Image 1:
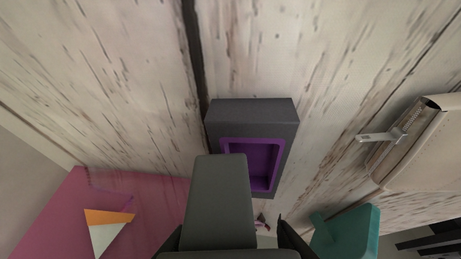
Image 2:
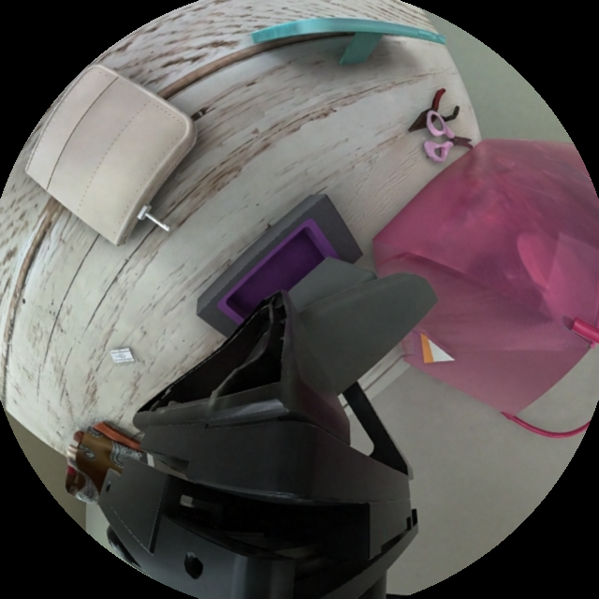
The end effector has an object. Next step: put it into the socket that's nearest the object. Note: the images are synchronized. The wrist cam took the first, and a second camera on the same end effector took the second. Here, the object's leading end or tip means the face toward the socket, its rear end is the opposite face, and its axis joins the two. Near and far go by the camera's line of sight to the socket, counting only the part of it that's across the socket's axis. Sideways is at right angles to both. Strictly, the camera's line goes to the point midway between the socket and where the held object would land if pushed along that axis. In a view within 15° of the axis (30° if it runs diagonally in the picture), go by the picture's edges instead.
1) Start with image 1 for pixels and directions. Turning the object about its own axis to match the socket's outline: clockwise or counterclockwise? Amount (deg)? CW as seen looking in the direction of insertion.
Counterclockwise, 2°
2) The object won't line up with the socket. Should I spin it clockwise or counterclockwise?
Spin it 2° counterclockwise.
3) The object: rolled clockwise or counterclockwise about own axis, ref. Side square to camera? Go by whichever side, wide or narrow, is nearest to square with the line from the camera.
Counterclockwise
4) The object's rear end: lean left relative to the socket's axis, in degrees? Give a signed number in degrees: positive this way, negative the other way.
-7
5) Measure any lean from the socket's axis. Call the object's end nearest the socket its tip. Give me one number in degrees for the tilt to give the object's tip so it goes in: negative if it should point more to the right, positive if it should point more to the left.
-7°
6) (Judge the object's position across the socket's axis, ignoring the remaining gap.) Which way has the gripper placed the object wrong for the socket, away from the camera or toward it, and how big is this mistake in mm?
Away from the camera, 1.9 mm.
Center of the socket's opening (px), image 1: (250, 170)
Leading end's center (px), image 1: (224, 176)
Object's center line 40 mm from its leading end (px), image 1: (224, 234)
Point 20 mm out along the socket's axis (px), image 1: (250, 194)
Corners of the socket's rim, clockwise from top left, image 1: (223, 142), (280, 143), (268, 190), (231, 187)
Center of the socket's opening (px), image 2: (283, 282)
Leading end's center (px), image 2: (305, 305)
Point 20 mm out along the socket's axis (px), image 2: (293, 294)
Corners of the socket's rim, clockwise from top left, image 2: (223, 302), (307, 224), (336, 265), (262, 334)
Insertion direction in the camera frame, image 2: [-0.38, -0.41, 0.83]
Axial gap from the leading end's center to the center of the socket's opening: 6.7 mm
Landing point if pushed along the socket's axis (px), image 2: (301, 301)
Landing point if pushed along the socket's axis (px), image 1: (225, 169)
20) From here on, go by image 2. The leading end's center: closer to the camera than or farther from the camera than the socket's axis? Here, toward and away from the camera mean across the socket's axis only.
Farther
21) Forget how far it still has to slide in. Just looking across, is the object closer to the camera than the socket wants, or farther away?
farther away
